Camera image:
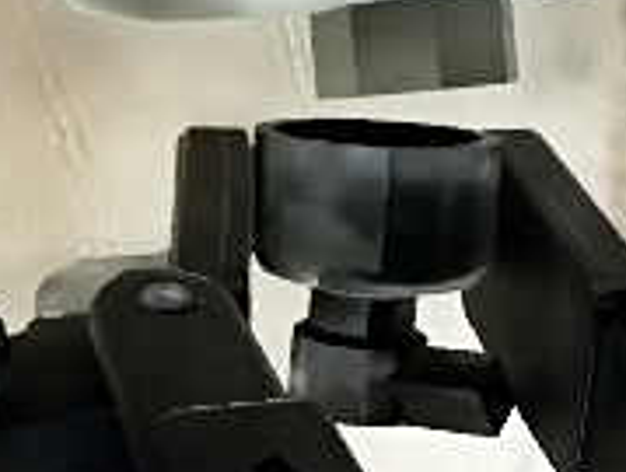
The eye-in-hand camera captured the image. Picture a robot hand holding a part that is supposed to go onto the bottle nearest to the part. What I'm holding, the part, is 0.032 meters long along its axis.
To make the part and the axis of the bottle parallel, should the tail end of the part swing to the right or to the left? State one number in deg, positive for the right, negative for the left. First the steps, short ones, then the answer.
Leading end at (377, 127)
30 mm back along its center line: (353, 403)
If it were straight, that would be at (402, 413)
The difference has a component of 49.0 px to the left
At about 9.59 px/mm, that's 49.0 / 9.59 = 5.1 mm
Its tail end leans asin(5.1 / 30) = 10° that way, so its leading end points to the right
Answer: 10
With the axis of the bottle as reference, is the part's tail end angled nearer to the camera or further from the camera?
Further
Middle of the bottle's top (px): (417, 90)
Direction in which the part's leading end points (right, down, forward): [0.05, -0.99, -0.15]
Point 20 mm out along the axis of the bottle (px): (435, 292)
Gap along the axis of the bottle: 3.6 mm
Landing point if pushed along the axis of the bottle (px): (373, 93)
